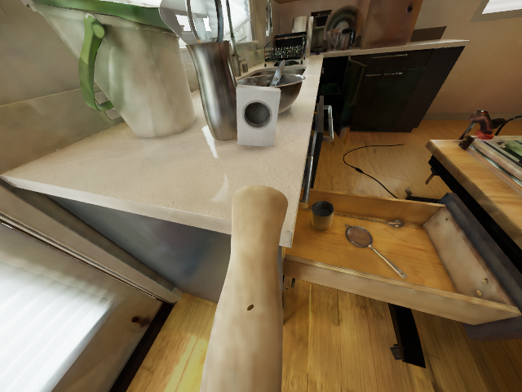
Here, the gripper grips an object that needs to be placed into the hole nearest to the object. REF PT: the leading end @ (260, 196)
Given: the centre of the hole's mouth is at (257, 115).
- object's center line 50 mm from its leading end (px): (254, 259)

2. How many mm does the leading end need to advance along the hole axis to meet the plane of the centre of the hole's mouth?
Can't tell exactly from this far: probably 189 to 221 mm. A closer look would settle it.
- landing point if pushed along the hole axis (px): (261, 116)

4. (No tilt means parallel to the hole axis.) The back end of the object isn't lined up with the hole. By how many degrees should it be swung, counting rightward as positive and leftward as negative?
+3.9°

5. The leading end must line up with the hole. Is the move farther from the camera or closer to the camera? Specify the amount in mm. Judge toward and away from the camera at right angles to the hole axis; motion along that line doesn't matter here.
closer, 0.5 mm

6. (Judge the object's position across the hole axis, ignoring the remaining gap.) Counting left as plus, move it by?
6.8 mm

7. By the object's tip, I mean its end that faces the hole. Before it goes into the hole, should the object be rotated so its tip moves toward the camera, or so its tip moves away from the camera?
It should be rotated so its tip moves away from the camera.

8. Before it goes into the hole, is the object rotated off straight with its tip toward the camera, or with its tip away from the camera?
It's rotated with its tip toward the camera.
